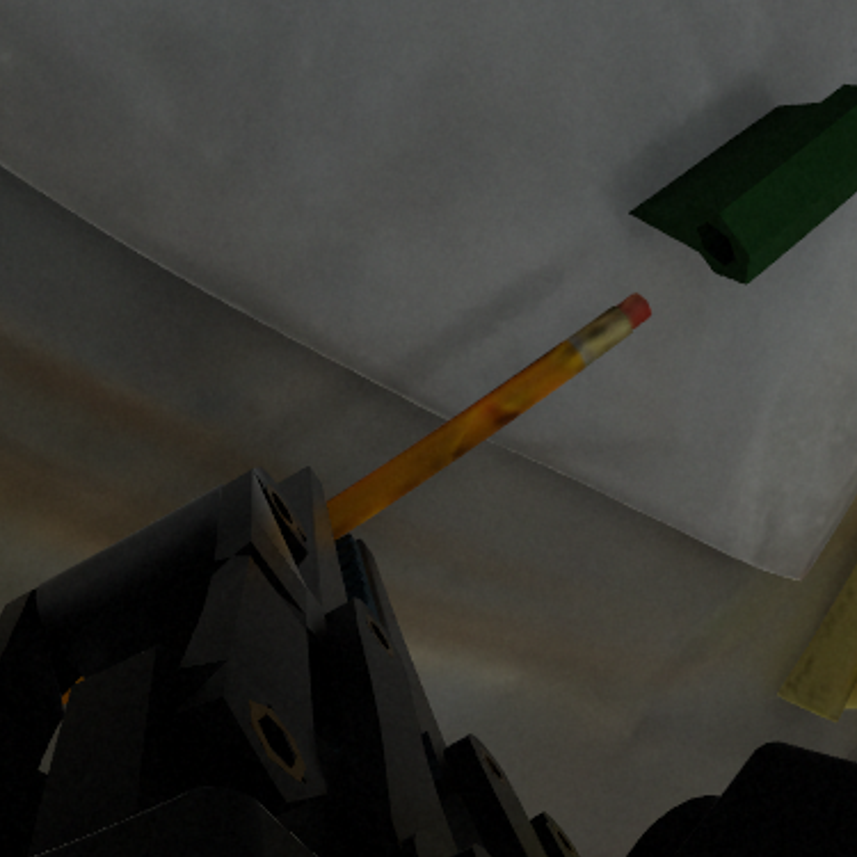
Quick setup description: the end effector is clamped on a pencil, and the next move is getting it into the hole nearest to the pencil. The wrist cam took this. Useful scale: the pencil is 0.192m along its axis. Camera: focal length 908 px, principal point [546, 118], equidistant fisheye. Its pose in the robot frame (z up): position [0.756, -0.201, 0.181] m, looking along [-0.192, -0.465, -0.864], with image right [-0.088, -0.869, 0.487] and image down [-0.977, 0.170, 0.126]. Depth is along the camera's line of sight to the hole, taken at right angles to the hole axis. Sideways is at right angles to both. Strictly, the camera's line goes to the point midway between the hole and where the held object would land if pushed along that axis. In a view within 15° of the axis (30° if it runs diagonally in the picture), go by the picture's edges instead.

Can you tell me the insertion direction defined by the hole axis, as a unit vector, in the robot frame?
[0.34, -0.94, 0.00]

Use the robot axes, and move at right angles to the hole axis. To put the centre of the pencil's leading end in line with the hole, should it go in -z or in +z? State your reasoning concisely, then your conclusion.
Move down in the image ≈ -0.5 mm, along [-0.77, -0.28, 0.58]
Move away from the camera ≈ -6.1 mm, along [-0.54, -0.20, -0.82]
z: -0.5 × 0.58 + -6.1 × -0.82 = 4.7 mm
So: +z

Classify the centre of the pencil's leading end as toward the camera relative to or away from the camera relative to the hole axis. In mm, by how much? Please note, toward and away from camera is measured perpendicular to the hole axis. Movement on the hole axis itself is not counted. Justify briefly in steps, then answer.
Leading end at [644, 302], hole at [716, 244]
Gap along the axis ≈ 18.5 mm
Pushed straight in, it lands at [708, 254]
Its miss has a component of 12.5 px away from the camera
Scale that way ≈ 2.03 px/mm
Offset = 12.5 / 2.03 = 6.2 mm
So: away, 6.2 mm

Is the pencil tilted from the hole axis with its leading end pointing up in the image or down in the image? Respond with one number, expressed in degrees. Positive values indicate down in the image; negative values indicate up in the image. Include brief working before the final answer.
Leading end at [644, 302]
50 mm back along its center line: [447, 442]
If it were straight, that would be at [448, 444]
The difference has a component of 1.8 px up in the image
At about 5.14 px/mm, that's 1.8 / 5.14 = 0.4 mm
Its back end leans asin(0.4 / 50) = 0° that way
So: 0

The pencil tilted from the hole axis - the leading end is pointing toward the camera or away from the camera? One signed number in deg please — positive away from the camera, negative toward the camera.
+1

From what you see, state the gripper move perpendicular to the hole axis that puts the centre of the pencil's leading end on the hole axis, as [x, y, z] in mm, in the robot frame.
[3.7, 1.4, 4.7]

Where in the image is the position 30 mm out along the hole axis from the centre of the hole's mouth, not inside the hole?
[607, 327]

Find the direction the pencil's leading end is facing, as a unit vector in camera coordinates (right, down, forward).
[0.79, -0.48, 0.39]

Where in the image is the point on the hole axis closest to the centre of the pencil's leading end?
[651, 294]
